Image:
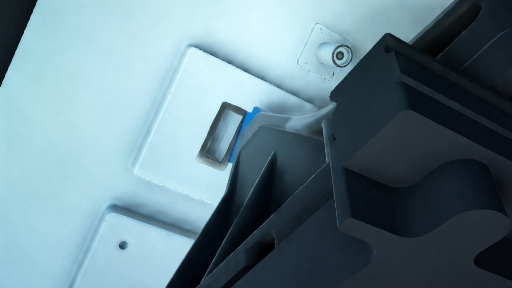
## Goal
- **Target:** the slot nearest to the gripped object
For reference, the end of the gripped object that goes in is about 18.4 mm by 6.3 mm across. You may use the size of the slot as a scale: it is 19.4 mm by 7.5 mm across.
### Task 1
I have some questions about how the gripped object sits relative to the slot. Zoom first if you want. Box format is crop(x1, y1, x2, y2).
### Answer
crop(160, 70, 290, 200)
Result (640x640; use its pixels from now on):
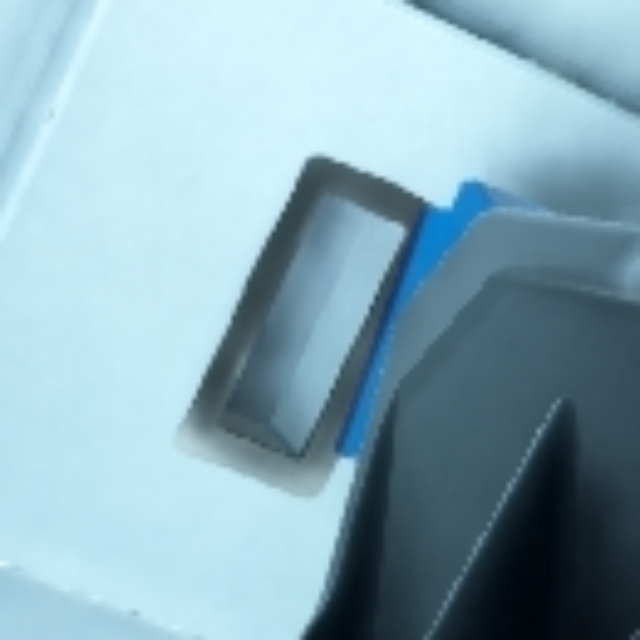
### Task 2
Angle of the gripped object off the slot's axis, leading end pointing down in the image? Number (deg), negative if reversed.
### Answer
10
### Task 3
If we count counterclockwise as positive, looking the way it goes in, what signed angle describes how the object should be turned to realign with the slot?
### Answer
-2°
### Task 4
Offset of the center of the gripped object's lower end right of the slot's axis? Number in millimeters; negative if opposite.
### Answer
4.4
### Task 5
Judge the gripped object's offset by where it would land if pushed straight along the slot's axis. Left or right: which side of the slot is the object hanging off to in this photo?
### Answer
right
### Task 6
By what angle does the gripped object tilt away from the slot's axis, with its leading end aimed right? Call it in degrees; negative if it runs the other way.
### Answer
-5
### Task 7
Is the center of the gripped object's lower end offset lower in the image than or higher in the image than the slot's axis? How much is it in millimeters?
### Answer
higher, 1.1 mm
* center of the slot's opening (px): (313, 328)
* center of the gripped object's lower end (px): (415, 344)
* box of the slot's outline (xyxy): [213, 190, 412, 463]
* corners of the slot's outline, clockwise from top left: (325, 190), (412, 229), (301, 463), (213, 426)
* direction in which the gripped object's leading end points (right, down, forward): [-0.38, -0.04, 0.92]
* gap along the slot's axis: 12.0 mm
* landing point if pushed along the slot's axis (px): (369, 309)
